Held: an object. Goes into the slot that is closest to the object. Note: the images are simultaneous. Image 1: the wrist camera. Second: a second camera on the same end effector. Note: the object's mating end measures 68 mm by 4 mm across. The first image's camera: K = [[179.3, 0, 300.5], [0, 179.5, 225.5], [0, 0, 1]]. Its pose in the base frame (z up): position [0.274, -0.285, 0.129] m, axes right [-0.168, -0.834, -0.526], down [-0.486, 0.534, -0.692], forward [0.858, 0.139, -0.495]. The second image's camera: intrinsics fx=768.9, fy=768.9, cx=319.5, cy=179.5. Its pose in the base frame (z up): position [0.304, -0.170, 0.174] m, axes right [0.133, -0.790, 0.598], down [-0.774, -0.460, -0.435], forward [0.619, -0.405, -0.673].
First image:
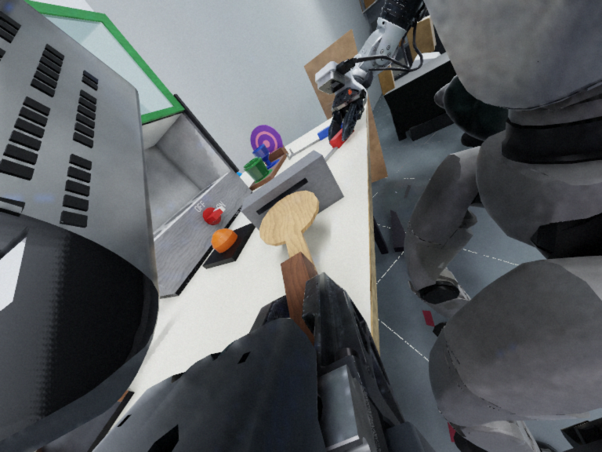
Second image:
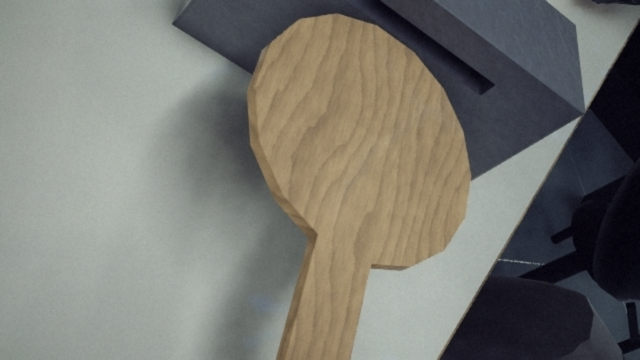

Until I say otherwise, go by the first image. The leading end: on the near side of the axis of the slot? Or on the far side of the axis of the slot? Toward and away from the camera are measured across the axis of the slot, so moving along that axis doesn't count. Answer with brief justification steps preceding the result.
The first image: leading end at (282, 200), slot at (281, 196)
The second image: leading end at (391, 41), slot at (399, 26)
Let g be the gap along the axis, d the offset away from the first image's camera, and s the offset to the right in the first image
s ≈ 0.4 mm
In the first image it looks 3.9 mm out along the axis: 0.35 g + 0.94 d = 3.9
In the second image it looks 4.2 mm out along the axis: 0.64 g + 0.38 d + 0.67 s = 4.2
Solving: g = 4.7 mm, d = 2.4 mm
Final answer: Far side

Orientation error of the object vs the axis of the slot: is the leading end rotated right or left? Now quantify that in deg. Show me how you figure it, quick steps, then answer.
Leading end at (282, 200)
50 mm back along its center line: (290, 225)
If it were straight, that would be at (287, 220)
The difference has a component of 2.1 px right
At about 1.09 px/mm, that's 2.1 / 1.09 = 1.9 mm
Its back end leans asin(1.9 / 50) = 2° that way, so its leading end points left
Final answer: 2° left

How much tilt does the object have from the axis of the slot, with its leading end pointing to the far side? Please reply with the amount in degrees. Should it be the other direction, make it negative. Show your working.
Leading end at (282, 200)
50 mm back along its center line: (290, 225)
If it were straight, that would be at (287, 220)
The difference has a component of 6.2 px to the far side
At about 0.95 px/mm, that's 6.2 / 0.95 = 6.5 mm
Its back end leans asin(6.5 / 50) = 7° that way, so its leading end points to the near side
Final answer: -7
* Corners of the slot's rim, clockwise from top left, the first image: (255, 211), (305, 177), (308, 181), (259, 215)
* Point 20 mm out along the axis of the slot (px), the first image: (283, 203)
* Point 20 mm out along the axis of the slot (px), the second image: (394, 76)
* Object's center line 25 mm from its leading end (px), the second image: (374, 110)
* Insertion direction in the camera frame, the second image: [0.13, -0.77, 0.62]
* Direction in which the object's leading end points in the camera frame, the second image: [0.22, -0.82, 0.53]
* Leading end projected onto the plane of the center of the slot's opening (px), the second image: (392, 30)
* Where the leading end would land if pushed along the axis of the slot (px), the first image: (282, 198)

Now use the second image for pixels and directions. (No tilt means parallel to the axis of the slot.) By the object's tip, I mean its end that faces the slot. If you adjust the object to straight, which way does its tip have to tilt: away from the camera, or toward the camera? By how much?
Away from the camera, 6 degrees

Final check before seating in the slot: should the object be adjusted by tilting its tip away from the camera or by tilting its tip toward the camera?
It should be adjusted by tilting its tip 6° away from the camera.

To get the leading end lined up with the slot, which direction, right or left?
Right

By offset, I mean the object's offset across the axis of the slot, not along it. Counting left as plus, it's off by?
1.9 mm
